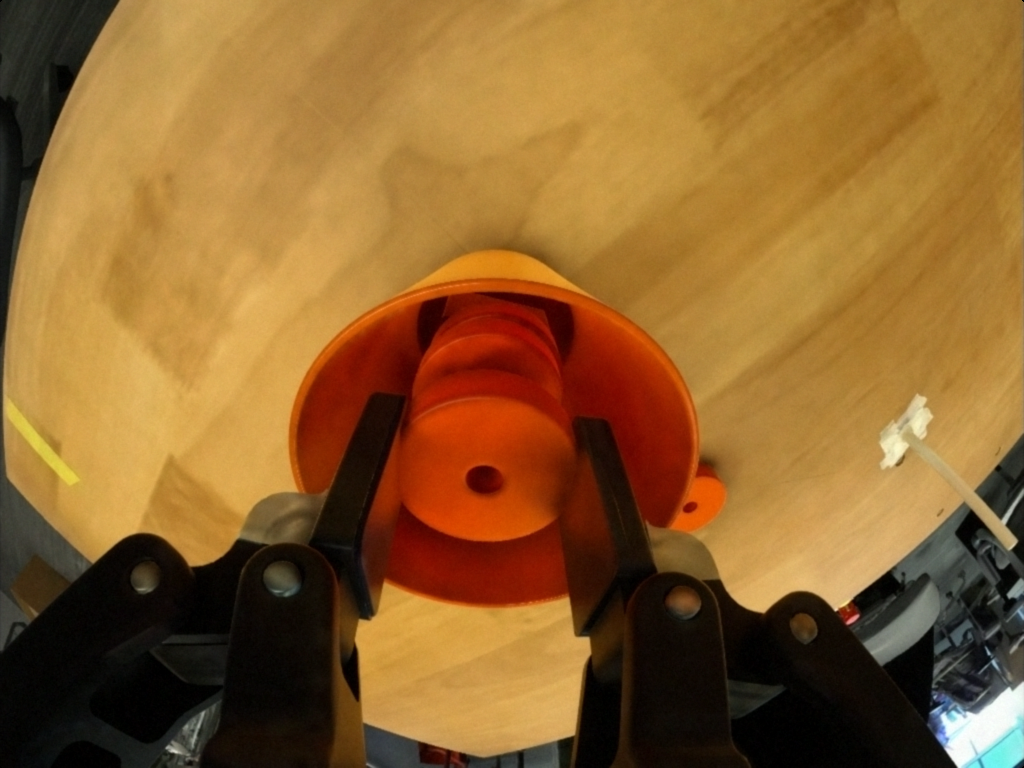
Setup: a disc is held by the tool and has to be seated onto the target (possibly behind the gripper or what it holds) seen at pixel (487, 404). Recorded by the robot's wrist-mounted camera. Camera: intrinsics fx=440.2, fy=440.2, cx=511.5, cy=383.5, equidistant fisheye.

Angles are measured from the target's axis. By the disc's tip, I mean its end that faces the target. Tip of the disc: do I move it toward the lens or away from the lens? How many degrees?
Away from the lens, 1.7°
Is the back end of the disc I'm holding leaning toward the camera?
No.
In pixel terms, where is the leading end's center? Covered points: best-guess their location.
(485, 447)
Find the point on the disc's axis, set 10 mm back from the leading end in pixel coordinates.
(484, 480)
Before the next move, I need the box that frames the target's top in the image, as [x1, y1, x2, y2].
[411, 332, 564, 465]
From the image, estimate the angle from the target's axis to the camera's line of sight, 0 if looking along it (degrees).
30.6
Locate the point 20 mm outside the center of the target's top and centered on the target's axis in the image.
(485, 455)
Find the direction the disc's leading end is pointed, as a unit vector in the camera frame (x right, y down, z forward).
[-0.02, -0.49, 0.87]
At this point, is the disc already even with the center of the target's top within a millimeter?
No
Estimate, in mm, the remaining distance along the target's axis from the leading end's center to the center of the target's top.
17.4 mm
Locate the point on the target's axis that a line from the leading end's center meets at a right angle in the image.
(485, 447)
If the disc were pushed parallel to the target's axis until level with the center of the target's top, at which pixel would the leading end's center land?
(487, 404)
